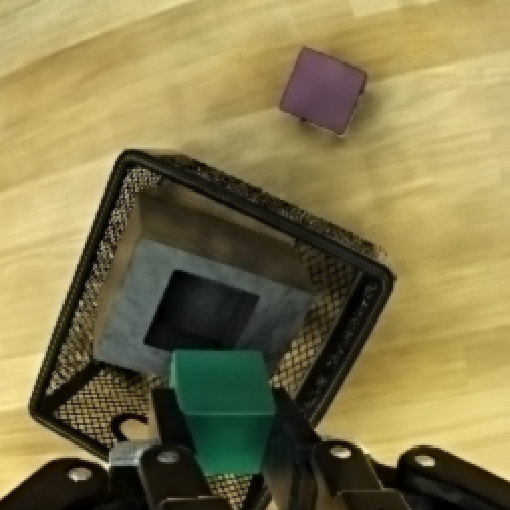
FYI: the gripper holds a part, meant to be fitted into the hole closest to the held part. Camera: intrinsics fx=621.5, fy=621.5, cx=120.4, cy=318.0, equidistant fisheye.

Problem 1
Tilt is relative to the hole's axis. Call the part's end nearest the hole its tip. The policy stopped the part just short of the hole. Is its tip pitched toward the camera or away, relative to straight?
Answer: Its tip is pitched toward the camera.
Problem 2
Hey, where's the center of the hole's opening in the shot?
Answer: [201, 320]
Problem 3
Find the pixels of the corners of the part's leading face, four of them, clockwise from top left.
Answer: [173, 347], [262, 349], [247, 411], [165, 410]
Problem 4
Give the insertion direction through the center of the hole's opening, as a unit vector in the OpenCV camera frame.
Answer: [0.01, -0.53, 0.85]
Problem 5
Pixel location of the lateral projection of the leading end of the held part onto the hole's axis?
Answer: [204, 341]
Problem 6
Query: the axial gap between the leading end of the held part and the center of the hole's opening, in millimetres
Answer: 11.0 mm
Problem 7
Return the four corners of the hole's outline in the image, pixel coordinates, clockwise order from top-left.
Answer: [175, 268], [261, 296], [223, 367], [141, 343]
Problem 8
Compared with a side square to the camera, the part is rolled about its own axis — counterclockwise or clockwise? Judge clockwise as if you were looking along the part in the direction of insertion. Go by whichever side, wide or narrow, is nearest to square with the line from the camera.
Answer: Clockwise
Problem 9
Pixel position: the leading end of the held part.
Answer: [212, 381]
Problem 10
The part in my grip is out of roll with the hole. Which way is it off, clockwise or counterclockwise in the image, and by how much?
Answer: Counterclockwise, by 17°.
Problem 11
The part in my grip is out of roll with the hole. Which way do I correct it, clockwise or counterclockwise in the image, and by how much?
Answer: Clockwise, by 17°.
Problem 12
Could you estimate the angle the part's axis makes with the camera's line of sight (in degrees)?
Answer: 44°
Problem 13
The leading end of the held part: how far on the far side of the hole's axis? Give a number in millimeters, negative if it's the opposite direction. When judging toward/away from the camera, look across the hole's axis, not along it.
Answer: +14.5
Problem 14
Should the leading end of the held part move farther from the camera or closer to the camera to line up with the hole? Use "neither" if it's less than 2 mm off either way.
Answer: Closer
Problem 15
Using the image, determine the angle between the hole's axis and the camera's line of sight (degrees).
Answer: 33°
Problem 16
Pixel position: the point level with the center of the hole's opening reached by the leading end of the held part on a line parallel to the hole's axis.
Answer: [208, 359]
